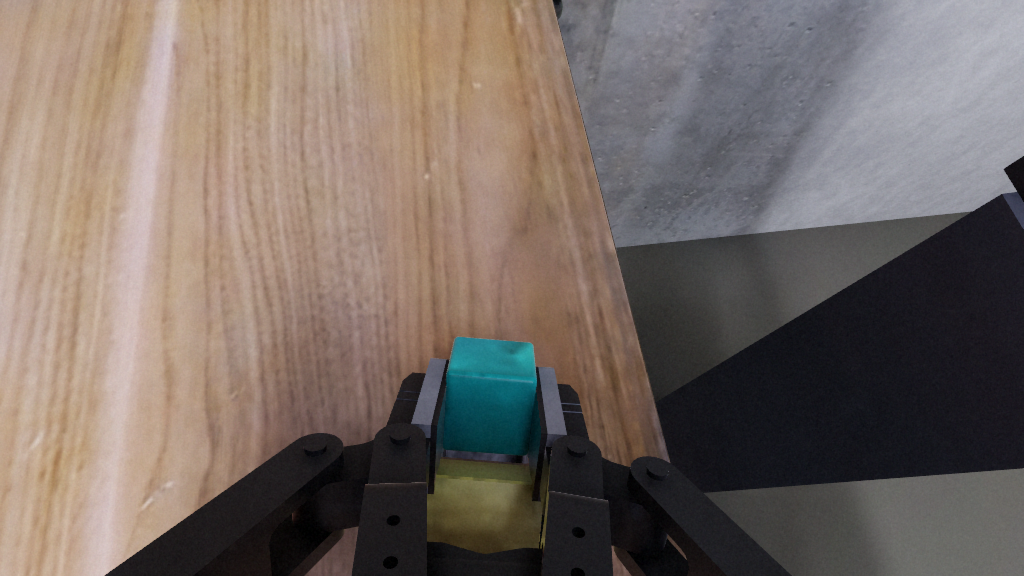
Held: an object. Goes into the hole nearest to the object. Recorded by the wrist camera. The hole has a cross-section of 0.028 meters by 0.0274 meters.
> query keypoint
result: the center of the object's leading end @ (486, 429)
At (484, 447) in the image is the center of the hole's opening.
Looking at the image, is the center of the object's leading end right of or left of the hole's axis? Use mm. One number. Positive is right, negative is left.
0.3
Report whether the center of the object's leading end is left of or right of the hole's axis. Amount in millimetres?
0.3 mm right
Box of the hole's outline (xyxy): [437, 434, 529, 463]
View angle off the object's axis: 55°
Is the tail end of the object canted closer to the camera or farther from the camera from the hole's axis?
Closer
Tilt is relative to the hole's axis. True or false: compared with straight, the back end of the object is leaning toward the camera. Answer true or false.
true
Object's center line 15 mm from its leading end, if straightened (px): (490, 383)
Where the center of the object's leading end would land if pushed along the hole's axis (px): (484, 450)
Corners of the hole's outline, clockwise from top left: (445, 434), (523, 440), (529, 463), (437, 456)
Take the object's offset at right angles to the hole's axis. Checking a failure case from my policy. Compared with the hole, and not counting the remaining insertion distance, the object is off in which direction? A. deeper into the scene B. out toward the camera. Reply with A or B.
B
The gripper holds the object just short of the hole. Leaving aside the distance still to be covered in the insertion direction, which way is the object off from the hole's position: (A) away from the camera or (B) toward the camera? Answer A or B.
B
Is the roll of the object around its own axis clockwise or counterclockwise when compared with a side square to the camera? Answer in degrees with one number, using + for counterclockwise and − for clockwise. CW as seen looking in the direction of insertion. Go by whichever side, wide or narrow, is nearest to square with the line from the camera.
1
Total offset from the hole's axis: 2.8 mm
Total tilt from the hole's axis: 21°
